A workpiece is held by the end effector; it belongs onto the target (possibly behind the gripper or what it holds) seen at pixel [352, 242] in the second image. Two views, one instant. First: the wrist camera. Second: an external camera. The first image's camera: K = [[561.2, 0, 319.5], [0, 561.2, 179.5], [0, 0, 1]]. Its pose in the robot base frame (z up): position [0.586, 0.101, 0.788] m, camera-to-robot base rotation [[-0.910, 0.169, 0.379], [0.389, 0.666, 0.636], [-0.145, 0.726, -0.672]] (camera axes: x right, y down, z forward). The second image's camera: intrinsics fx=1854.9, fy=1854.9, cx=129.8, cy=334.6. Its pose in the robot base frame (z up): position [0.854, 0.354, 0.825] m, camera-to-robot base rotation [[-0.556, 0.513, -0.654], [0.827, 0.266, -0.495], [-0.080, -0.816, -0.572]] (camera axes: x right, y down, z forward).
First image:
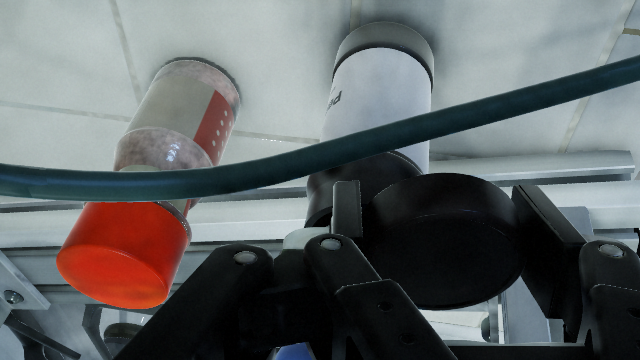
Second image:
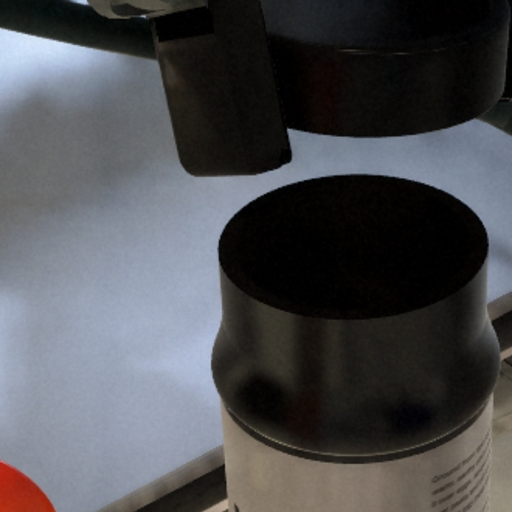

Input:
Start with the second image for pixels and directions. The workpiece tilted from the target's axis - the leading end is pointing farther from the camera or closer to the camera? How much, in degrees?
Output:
6 degrees closer
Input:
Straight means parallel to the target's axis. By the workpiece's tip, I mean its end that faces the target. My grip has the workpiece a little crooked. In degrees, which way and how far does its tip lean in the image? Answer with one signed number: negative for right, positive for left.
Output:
3°
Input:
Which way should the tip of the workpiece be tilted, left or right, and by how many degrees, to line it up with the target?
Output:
Right, 3 degrees
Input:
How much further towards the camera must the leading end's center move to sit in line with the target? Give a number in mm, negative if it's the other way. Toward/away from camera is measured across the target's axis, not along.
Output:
32.4
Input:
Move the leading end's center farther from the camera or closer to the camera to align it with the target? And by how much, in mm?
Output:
32.4 mm closer
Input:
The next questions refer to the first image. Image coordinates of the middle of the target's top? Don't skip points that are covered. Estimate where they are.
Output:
(361, 242)
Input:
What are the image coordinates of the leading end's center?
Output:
(436, 227)
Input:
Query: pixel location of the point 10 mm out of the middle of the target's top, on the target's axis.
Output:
(358, 267)
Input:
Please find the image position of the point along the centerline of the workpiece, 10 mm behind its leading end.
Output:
(440, 255)
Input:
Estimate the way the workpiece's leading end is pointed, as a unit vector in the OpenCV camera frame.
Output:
[0.05, -0.70, 0.71]
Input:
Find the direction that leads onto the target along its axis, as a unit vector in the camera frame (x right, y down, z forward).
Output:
[0.15, -0.73, 0.67]
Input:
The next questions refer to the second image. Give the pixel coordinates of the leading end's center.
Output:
(361, 82)
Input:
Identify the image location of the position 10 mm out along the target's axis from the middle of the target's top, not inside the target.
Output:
(351, 184)
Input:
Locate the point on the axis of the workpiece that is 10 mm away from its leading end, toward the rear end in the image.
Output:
(363, 22)
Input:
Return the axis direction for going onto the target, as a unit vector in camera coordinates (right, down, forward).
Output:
[0.08, 0.82, 0.57]
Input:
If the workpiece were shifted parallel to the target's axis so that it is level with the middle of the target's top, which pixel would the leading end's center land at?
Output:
(361, 135)
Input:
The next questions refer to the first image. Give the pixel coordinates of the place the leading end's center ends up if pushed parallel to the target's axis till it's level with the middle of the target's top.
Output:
(436, 202)
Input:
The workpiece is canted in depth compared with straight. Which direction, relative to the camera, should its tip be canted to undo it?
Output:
Toward the camera
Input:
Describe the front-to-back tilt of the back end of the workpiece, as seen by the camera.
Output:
Leaning toward the camera
